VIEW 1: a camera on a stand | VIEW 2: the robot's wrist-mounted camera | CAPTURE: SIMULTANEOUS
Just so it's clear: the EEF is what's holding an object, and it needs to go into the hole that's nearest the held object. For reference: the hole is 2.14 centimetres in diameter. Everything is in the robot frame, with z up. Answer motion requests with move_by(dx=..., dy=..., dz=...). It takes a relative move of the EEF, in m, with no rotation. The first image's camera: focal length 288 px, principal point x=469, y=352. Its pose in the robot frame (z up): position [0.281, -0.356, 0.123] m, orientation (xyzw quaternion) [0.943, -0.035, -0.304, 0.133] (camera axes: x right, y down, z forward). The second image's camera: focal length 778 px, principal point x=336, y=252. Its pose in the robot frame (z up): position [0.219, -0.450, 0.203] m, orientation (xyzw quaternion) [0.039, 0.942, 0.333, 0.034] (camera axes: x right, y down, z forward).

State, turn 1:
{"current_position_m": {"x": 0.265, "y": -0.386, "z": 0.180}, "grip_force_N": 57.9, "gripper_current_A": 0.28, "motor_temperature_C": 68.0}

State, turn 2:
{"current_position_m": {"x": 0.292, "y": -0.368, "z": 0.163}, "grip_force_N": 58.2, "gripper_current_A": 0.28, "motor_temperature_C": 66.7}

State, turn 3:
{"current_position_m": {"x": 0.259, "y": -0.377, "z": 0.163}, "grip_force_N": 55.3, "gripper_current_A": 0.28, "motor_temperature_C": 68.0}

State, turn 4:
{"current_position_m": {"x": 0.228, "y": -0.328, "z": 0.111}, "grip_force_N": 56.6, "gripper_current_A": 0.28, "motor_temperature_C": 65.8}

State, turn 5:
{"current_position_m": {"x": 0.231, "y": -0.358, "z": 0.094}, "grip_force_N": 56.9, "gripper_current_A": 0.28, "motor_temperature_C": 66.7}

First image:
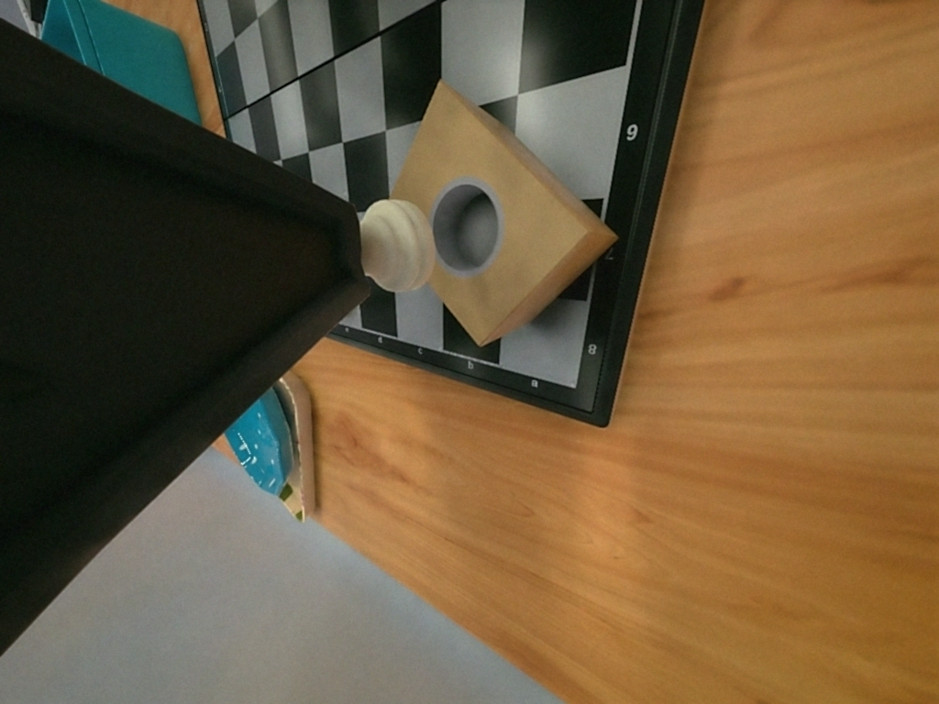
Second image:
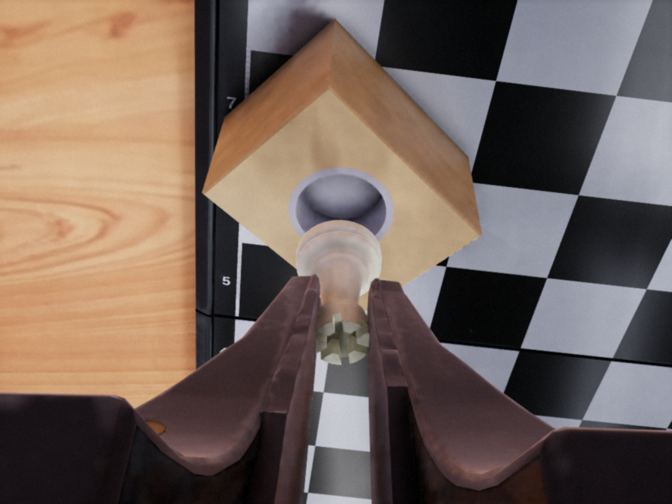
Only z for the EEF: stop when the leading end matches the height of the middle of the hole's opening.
move_by(dx=0.000, dy=0.000, dz=-0.021)
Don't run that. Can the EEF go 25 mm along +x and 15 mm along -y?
move_by(dx=0.025, dy=-0.015, dz=0.000)
